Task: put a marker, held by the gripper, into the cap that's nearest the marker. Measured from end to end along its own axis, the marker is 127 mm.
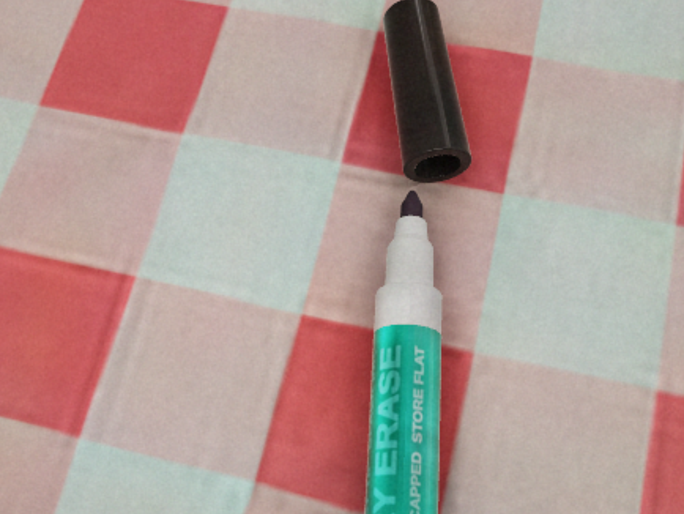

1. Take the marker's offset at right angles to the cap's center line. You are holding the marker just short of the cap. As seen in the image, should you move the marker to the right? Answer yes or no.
Yes
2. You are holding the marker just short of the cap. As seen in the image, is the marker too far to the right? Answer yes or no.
No
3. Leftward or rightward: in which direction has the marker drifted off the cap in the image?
Leftward
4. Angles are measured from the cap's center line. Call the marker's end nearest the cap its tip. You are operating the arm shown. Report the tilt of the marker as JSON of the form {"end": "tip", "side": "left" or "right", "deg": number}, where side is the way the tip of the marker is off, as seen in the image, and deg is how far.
{"end": "tip", "side": "right", "deg": 9.7}
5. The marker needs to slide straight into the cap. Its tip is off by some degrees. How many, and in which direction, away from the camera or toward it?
3.5 degrees, away from the camera.
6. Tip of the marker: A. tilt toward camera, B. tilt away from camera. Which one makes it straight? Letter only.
A
